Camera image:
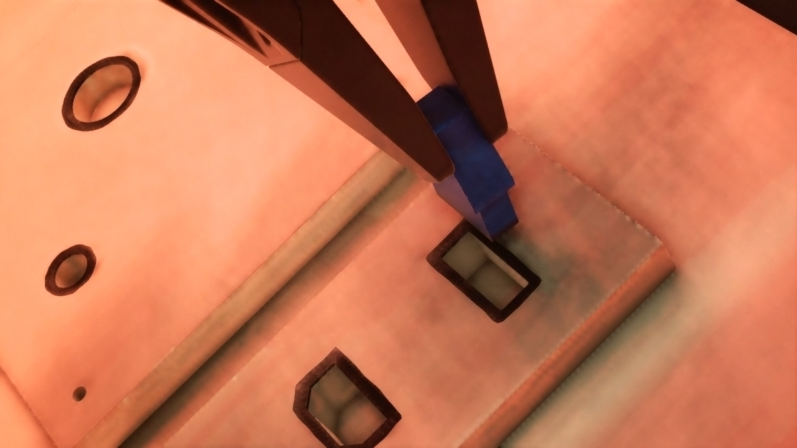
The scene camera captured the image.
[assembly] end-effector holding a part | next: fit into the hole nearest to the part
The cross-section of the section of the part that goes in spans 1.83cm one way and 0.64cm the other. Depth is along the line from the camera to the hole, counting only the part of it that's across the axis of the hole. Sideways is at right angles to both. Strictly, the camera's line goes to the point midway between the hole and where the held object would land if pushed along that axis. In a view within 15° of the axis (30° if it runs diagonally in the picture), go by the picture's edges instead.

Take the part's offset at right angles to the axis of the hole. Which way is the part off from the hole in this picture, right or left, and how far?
Right, 6.0 mm

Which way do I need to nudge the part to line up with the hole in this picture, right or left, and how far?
Left, 6.0 mm

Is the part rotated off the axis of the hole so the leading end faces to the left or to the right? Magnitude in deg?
Left, 9°

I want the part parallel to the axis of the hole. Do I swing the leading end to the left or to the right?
Right

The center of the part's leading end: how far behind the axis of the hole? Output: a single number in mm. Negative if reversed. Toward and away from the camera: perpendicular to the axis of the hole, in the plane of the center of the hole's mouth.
9.1

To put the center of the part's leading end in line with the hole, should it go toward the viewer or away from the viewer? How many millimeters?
Toward, 9.1 mm

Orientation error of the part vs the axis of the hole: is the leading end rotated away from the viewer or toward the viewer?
Toward

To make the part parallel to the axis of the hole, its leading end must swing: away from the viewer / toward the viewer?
Away

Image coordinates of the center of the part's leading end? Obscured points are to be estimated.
(477, 208)

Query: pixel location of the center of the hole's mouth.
(483, 269)

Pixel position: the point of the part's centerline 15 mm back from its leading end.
(455, 155)

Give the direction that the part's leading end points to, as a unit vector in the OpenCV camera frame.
[0.30, 0.64, 0.71]

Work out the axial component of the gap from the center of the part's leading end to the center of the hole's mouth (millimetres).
4.7 mm

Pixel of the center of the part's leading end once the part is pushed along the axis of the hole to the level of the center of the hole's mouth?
(486, 220)

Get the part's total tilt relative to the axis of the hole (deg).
10°
